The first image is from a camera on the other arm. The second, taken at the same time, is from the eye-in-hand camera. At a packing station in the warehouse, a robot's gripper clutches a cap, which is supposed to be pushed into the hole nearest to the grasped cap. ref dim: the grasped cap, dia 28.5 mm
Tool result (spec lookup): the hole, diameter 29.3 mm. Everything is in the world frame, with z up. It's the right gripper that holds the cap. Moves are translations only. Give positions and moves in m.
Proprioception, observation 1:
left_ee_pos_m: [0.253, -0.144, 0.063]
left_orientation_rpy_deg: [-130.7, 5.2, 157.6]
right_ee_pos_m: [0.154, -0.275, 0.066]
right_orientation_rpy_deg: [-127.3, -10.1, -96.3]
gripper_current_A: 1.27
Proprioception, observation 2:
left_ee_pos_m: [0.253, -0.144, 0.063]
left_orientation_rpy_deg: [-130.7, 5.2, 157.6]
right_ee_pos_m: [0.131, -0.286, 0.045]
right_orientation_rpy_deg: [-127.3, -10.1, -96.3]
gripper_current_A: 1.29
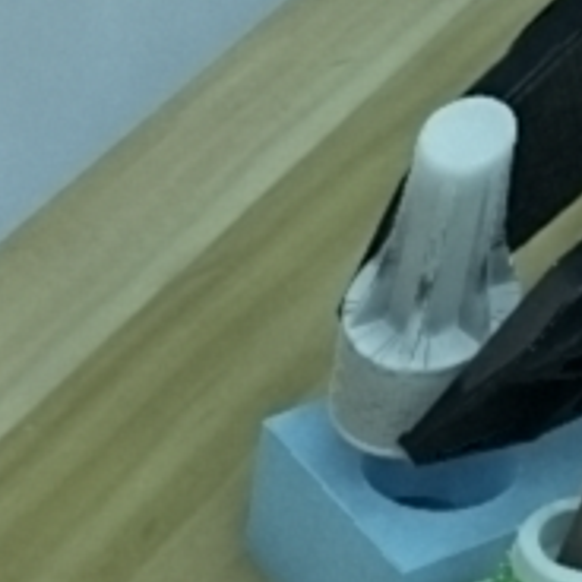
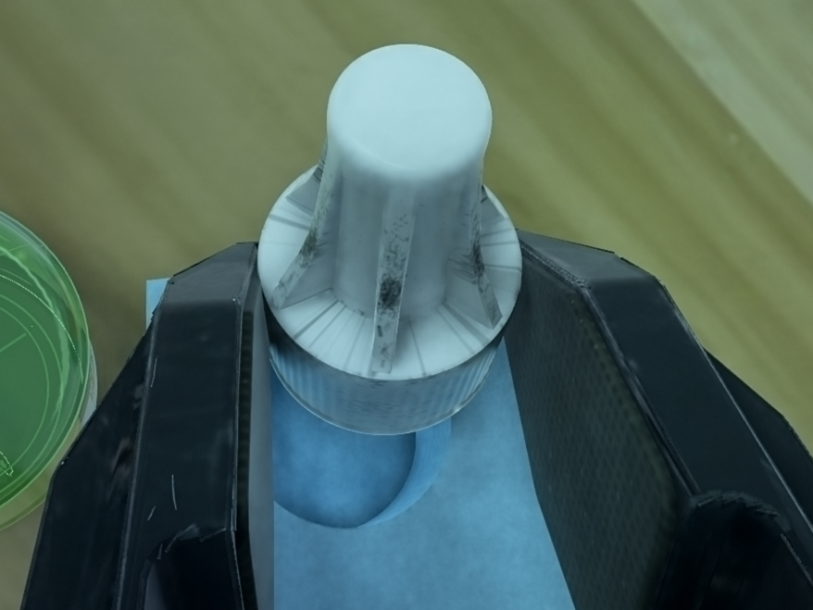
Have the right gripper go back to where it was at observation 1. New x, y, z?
[0.154, -0.275, 0.066]
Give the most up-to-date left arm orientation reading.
[-130.7, 5.2, 157.6]
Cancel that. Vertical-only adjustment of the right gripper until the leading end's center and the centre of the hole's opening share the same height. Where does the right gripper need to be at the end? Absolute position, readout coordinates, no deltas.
[0.131, -0.286, 0.031]
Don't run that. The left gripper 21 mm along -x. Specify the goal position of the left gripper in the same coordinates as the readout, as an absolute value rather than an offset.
[0.232, -0.144, 0.063]
